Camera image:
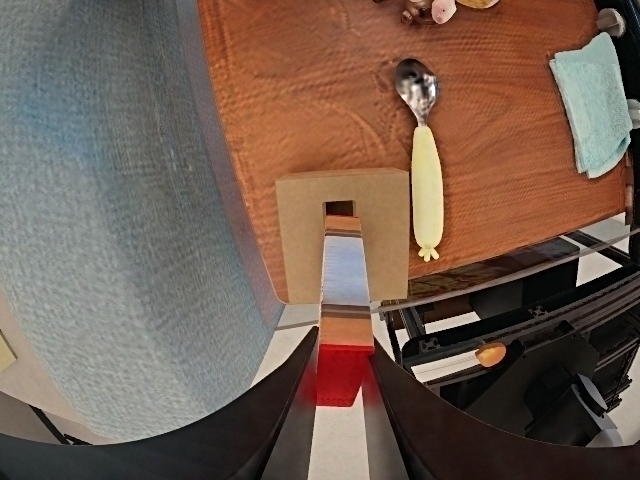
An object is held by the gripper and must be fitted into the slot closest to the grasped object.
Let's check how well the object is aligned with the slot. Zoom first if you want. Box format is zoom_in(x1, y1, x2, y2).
zoom_in(220, 180, 490, 450)
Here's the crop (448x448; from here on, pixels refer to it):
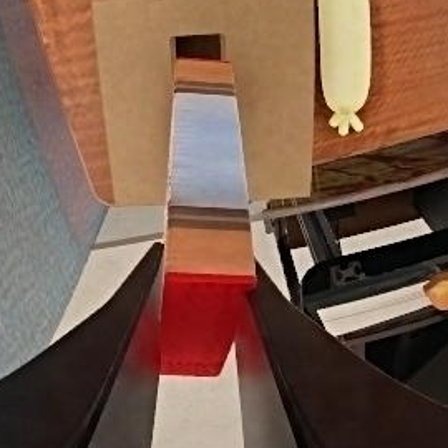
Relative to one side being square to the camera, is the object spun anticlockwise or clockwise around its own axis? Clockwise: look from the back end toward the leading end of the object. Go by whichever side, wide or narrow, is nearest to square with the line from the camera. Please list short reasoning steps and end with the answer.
Across its leading end, its midline runs from (171, 119) to (222, 123)
Square to the camera, that would run from (171, 121) to (222, 121)
So it's rolled about 6° clockwise
Final answer: Clockwise
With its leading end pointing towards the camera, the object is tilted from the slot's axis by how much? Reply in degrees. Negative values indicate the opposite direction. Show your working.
If it were straight, the object would be seen about 20° from end-on
It's seen about 39° from end-on
Its back end leans 39 - 20 = 19° further from the camera, so its leading end points nearer to the camera
Final answer: 19
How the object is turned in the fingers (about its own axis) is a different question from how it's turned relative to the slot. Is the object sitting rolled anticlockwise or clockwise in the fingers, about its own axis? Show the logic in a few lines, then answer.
Across its leading end, its midline runs from (171, 119) to (222, 123)
Square in the fingers, that would run from (171, 122) to (222, 120)
So it's rolled about 6° clockwise
Final answer: Clockwise
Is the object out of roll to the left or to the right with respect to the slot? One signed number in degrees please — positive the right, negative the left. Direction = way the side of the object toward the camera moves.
8
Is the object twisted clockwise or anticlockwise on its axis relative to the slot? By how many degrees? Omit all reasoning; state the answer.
8° clockwise
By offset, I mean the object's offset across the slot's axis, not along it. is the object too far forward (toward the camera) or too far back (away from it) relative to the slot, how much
too far back, 1.6 mm
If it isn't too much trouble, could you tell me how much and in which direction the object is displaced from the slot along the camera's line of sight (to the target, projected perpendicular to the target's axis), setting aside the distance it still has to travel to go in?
1.6 mm away from the camera
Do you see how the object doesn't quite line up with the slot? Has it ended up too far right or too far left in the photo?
It's ended up too far left.
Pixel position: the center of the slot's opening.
(201, 106)
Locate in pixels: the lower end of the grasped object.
(196, 121)
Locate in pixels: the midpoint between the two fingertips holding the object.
(196, 251)
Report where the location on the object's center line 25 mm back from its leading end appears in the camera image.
(197, 176)
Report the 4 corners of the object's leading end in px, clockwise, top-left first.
(175, 55), (232, 59), (213, 175), (167, 172)
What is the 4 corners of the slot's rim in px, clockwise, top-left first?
(169, 36), (225, 33), (230, 171), (179, 173)
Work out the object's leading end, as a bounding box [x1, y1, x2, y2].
[167, 55, 232, 175]
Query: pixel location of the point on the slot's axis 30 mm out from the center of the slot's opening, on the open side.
(202, 140)
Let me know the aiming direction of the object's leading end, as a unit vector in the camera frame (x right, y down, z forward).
[0.04, -0.59, 0.81]
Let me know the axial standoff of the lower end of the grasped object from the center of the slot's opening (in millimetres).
9.9
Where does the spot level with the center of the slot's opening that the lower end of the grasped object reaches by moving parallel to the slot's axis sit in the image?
(196, 111)
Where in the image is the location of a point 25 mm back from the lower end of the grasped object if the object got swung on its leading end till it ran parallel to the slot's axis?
(197, 152)
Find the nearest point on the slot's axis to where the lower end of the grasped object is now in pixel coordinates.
(201, 116)
